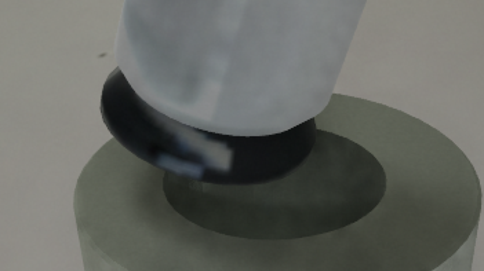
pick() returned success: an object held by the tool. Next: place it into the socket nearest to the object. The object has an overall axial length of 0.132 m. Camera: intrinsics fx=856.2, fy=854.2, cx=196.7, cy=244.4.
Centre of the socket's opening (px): (273, 177)
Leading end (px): (207, 119)
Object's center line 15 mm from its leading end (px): (223, 54)
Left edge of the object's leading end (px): (100, 100)
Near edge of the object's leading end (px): (204, 184)
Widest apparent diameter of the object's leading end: 216 px
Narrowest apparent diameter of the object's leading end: 113 px
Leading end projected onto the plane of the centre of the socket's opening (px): (210, 169)
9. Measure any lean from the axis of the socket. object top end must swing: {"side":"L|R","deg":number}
{"side":"L","deg":15}
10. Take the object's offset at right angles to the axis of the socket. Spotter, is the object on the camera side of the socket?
No
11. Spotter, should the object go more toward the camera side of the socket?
Yes
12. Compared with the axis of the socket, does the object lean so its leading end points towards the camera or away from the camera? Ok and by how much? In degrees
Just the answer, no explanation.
5 degrees away
